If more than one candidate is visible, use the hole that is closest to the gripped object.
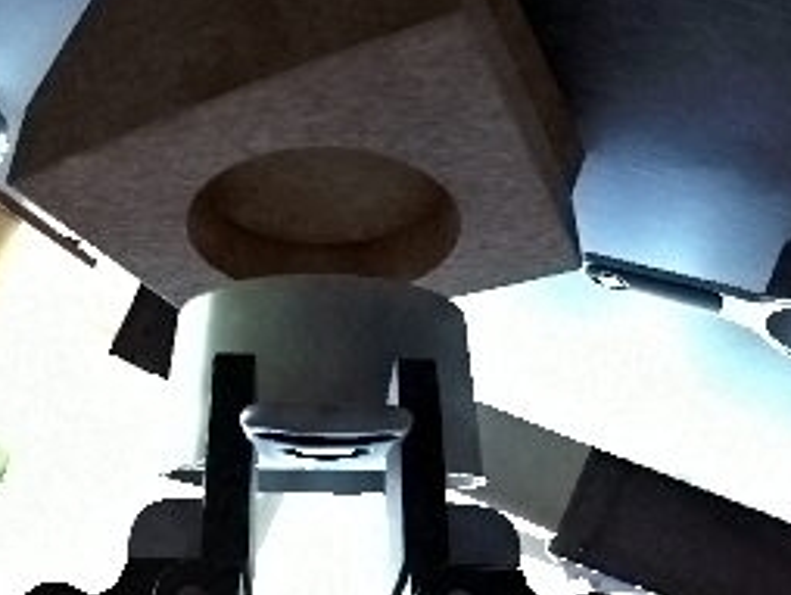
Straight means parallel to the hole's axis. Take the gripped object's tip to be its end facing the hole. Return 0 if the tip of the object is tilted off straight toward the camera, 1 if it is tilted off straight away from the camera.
0
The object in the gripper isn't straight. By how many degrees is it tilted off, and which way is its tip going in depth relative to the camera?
11°, tip toward the camera
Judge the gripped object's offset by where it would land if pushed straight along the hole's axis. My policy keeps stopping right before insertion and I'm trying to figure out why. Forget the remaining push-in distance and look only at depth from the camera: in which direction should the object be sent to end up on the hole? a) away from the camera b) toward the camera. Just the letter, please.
a
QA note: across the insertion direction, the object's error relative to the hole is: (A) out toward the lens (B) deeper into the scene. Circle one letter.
A
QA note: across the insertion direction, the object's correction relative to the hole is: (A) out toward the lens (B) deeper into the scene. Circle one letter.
B
